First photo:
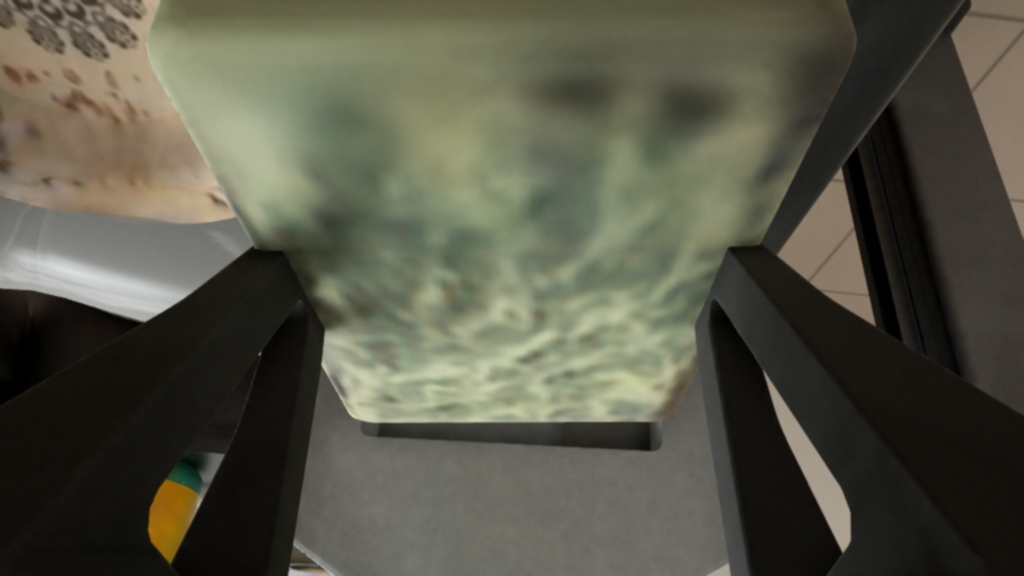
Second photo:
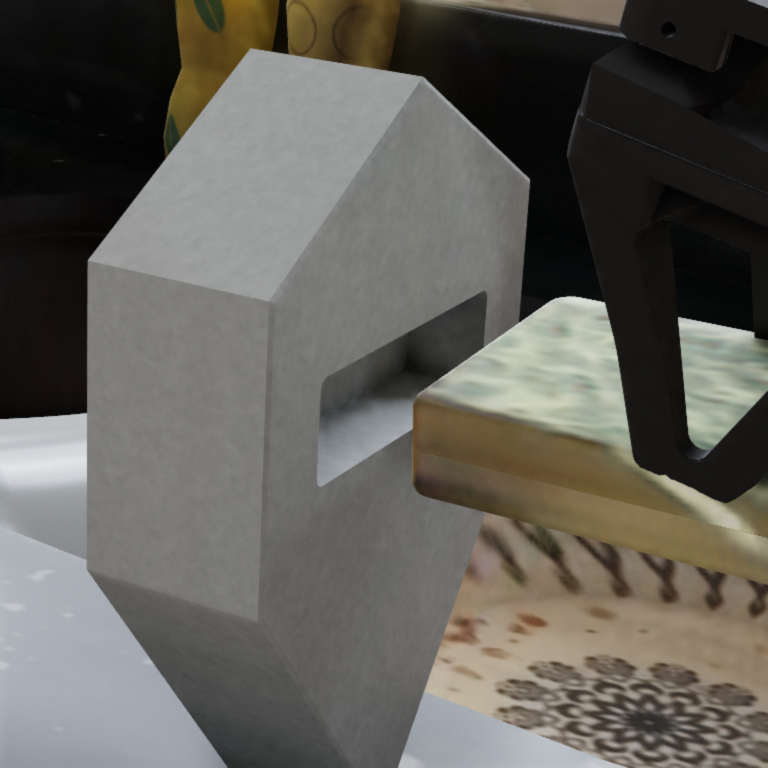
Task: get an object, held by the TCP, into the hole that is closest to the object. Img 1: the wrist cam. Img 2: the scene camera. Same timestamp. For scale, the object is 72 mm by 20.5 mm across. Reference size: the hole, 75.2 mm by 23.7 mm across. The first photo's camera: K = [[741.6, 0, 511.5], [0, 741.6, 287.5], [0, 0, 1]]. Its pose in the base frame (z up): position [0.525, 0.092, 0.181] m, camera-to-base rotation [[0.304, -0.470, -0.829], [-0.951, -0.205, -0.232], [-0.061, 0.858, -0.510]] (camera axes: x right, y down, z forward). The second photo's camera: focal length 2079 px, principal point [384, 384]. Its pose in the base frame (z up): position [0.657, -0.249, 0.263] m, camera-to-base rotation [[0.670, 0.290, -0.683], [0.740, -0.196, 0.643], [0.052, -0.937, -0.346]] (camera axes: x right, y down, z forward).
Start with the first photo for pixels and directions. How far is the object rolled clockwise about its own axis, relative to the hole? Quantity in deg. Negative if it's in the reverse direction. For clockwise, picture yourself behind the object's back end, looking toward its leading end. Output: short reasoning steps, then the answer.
Across its leading end, its midline runs from [365, 383] to [659, 382]
Matched to the hole, that would run from [366, 375] to [660, 390]
So it's rolled about 3° anticlockwise
Answer: -3
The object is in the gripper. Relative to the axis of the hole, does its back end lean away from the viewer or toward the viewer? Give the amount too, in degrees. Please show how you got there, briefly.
Leading end at [512, 382]
50 mm back along its center line: [508, 269]
If it were straight, that would be at [505, 266]
The difference has a component of 3.5 px toward the viewer
At about 4.89 px/mm, that's 3.5 / 4.89 = 0.7 mm
Its back end leans asin(0.7 / 50) = 1° that way, so its leading end points away from the viewer
Answer: toward, 1°
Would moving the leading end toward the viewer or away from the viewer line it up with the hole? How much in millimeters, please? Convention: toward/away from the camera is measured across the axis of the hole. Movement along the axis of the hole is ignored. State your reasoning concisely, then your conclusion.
The first photo: leading end at [512, 382], hole at [512, 398]
The second photo: leading end at [484, 386], hole at [407, 383]
Let g be the gap along the axis, d the offset away from the first photo's camera, and s the offset to the right in the first photo
s ≈ 0.3 mm
In the first photo it looks 3.7 mm out along the axis: 0.38 g + 0.93 d = 3.7
In the second photo it looks 16.0 mm out along the axis: 0.9 g + 0.21 d - 0.37 s = 16.0
Solving: g = 18.8 mm, d = -3.7 mm
Answer: away, 3.7 mm
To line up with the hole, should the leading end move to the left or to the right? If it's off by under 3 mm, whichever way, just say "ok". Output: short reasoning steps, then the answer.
Leading end at [512, 382], hole at [512, 398]
Gap along the axis ≈ 18.6 mm
Pushed straight in, it lands at [514, 412]
Its miss has a component of 1.0 px to the right
Scale that way ≈ 3.94 px/mm
Offset = 1.0 / 3.94 = 0.3 mm
Answer: ok
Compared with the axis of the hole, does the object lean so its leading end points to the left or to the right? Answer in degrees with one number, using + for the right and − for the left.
-1
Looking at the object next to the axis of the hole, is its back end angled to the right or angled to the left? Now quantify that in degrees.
right, 1°
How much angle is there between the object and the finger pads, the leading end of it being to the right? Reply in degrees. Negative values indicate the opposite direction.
-1
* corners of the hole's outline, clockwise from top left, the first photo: [373, 350], [659, 363], [662, 451], [358, 435]
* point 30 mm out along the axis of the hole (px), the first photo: [508, 346]
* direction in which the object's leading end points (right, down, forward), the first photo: [0.01, 0.50, 0.87]
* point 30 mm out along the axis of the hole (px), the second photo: [533, 413]
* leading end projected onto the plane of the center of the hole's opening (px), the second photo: [406, 368]
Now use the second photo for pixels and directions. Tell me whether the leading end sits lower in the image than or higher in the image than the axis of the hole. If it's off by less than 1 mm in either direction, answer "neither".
higher
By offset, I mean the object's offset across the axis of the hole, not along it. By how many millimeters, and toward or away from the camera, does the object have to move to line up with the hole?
2.0 mm away from the camera.
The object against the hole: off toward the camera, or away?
toward the camera
